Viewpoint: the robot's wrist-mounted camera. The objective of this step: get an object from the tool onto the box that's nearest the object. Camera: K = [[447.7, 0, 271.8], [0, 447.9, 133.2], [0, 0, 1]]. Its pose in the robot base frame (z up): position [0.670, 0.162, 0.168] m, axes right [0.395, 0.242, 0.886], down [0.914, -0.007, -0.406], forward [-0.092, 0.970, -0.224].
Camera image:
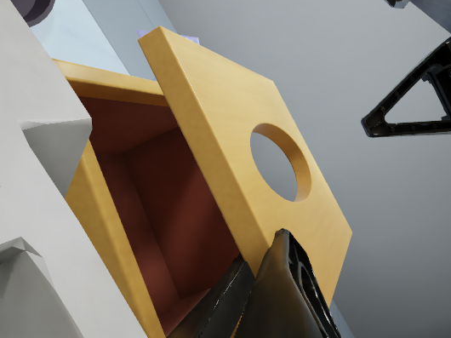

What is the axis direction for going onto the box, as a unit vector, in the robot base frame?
[0.00, 0.00, -1.00]

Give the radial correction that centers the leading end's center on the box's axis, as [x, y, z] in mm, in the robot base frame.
[0.3, 0.0, 0.0]

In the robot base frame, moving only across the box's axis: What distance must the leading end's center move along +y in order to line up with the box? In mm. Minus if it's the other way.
0.0

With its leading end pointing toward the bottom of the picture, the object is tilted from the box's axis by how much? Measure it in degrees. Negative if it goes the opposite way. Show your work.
Leading end at (269, 171)
10 mm back along its center line: (288, 161)
If it were straight, that would be at (289, 162)
The difference has a component of 1.6 px toward the top of the picture
At about 2.25 px/mm, that's 1.6 / 2.25 = 0.7 mm
Its rear end leans asin(0.7 / 10) = 4° that way, so its leading end points toward the bottom of the picture
=> 4

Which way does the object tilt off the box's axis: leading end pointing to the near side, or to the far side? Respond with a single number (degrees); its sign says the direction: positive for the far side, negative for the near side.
0

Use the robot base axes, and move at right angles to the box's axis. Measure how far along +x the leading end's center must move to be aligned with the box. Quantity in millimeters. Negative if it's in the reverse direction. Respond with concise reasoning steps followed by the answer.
Move toward the bottom of the picture ≈ 0.3 mm, along [1.00, 0.02, 0.00]
Move to the far side ≈ 0.0 mm, along [-0.02, 1.00, 0.00]
x: 0.3 × 1.0 + 0.0 × -0.02 = 0.3 mm
=> 0.3

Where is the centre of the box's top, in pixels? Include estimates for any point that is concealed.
(212, 197)

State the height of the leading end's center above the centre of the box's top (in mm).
30.1
